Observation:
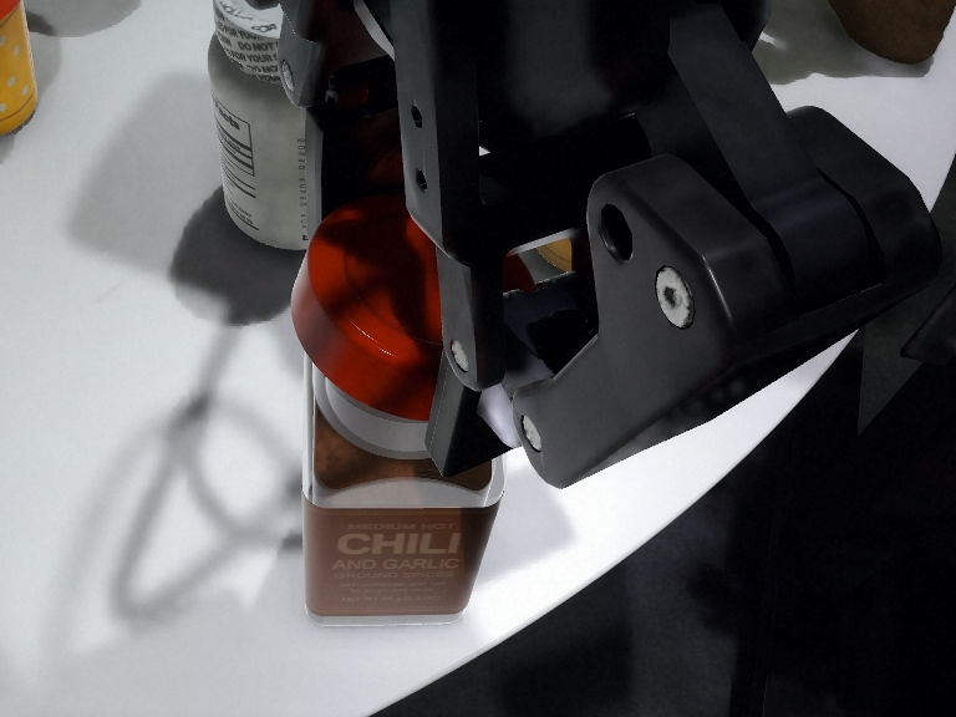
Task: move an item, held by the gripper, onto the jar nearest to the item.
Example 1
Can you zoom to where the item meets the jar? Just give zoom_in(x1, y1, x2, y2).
zoom_in(210, 160, 640, 590)
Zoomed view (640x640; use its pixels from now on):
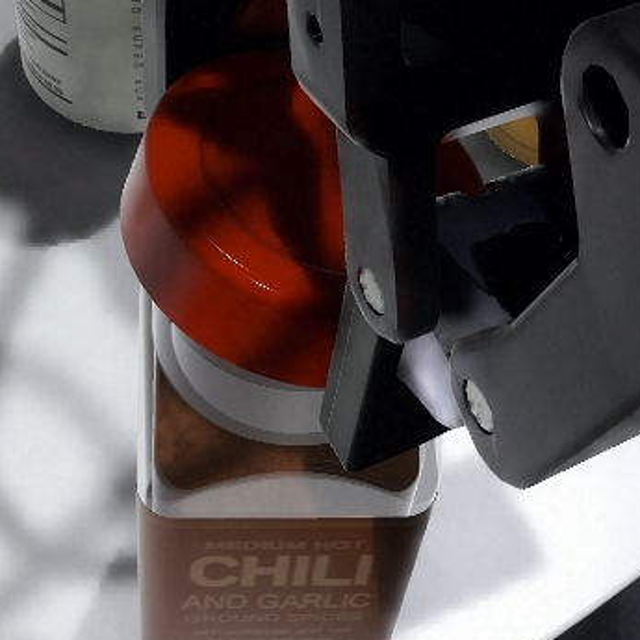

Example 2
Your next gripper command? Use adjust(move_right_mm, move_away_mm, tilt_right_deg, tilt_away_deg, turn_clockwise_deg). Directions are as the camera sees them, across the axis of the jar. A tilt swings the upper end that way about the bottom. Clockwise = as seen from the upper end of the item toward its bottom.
adjust(1.2, 1.8, -13, -9, 0)

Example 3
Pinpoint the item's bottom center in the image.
[293, 246]

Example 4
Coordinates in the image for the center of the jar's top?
[301, 262]

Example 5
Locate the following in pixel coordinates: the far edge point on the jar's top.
[315, 145]

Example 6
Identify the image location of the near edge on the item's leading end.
[282, 385]

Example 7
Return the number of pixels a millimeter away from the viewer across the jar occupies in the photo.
6.4

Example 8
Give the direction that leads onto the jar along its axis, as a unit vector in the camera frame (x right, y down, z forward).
[-0.12, 0.54, 0.83]

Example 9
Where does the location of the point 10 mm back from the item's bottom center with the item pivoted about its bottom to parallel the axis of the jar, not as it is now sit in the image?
[299, 199]

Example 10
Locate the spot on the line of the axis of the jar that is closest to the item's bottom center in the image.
[304, 235]

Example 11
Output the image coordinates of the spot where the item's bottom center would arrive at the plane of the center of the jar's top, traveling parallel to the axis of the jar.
[290, 272]
